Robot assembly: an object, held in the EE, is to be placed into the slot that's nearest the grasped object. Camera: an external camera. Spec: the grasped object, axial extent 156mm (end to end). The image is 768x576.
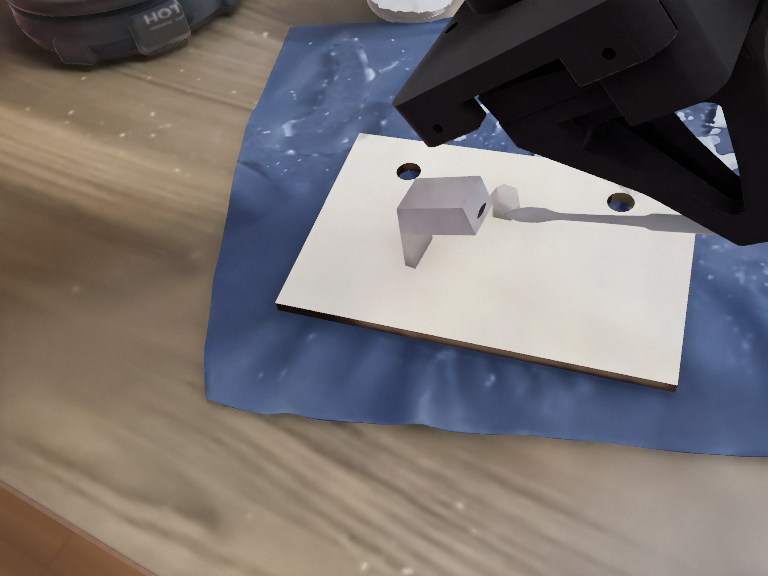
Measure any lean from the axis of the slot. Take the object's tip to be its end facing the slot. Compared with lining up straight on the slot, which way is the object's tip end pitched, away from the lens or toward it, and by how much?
Toward the lens, 2°

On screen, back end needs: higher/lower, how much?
Higher, 4°

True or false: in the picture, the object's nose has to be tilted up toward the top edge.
False

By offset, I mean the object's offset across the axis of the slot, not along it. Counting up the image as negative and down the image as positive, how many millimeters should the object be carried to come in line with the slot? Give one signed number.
-0.9 mm

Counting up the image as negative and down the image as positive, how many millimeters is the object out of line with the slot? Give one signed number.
+0.9 mm

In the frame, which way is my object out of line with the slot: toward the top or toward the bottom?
bottom

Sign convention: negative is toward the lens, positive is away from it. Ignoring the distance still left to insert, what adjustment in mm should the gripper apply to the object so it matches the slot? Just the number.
1.9
